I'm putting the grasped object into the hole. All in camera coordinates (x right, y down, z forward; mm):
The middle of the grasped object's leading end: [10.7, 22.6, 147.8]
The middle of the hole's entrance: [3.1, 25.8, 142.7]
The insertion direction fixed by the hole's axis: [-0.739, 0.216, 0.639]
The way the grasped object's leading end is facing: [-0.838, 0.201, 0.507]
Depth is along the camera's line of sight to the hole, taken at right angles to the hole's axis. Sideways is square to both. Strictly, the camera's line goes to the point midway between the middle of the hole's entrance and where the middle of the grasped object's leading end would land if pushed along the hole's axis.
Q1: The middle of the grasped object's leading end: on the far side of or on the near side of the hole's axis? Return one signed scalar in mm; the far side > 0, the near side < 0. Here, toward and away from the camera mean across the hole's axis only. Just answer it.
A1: 8.7

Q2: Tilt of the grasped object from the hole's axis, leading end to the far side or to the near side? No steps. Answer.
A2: Near side

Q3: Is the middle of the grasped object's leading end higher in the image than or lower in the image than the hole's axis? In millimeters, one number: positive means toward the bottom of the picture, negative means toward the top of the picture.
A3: -2.9
